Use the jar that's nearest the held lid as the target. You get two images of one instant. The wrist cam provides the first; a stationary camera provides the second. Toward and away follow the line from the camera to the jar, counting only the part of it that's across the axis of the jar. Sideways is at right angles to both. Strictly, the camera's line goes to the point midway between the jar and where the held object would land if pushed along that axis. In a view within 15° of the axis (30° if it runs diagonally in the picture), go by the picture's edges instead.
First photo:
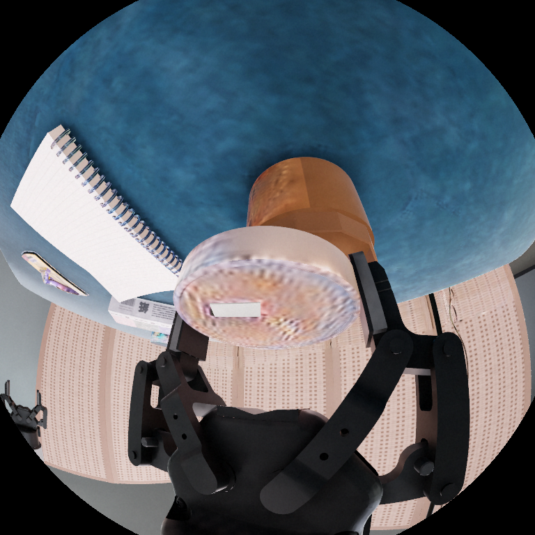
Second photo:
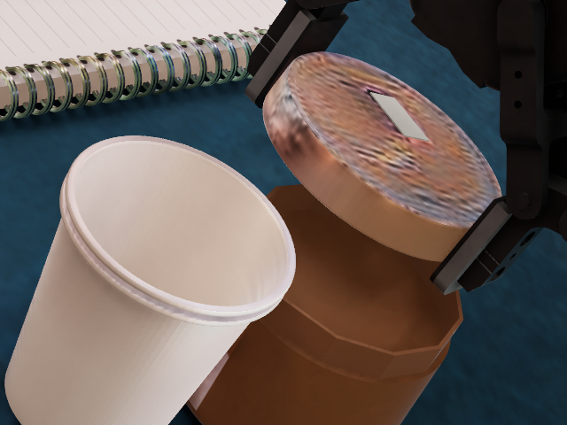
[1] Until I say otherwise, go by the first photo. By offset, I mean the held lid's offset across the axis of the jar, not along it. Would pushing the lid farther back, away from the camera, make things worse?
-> No
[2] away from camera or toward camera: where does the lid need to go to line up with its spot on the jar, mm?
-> away from camera, 13.2 mm
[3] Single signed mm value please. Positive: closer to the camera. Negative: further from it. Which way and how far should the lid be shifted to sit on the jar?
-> -13.2
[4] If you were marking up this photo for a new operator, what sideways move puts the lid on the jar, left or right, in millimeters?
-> Right, 24.1 mm
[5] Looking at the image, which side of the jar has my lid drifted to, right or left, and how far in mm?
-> Left, 24.1 mm
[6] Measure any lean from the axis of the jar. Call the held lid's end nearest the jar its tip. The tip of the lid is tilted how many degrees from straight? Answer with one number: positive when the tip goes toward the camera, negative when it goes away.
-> -10°
